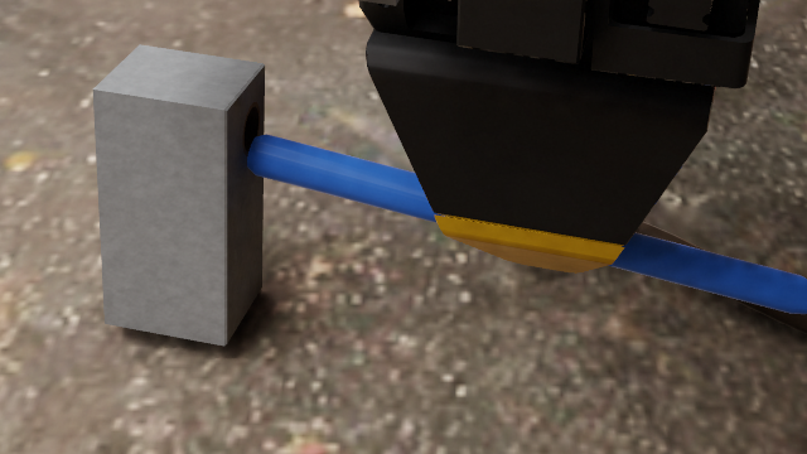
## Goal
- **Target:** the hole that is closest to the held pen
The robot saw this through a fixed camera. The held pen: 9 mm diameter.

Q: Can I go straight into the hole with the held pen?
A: Not yet. Swing the held pen's tail end 5° toward the top of the picture and 3° nearer to the camera, pivoting on its leading end. Shift the held pen 5 mm toward the top of the picture and 1 mm further from the camera. Then push it straight in.
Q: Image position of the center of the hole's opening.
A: (251, 129)
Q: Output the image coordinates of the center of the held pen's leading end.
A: (252, 152)
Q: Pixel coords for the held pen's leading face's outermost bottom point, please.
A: (247, 171)
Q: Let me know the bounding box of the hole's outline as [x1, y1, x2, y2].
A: [244, 106, 258, 151]
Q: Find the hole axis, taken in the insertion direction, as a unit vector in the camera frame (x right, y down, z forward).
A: [-0.97, -0.16, 0.17]
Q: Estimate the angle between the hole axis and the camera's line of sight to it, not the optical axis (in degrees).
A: 74°
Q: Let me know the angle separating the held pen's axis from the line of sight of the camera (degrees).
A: 77°
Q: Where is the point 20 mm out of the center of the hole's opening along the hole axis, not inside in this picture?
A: (340, 143)
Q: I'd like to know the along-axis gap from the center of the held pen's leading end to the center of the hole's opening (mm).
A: 1 mm
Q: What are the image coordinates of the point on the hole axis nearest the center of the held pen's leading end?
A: (257, 130)
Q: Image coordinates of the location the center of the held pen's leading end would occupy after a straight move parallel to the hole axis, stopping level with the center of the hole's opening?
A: (246, 151)
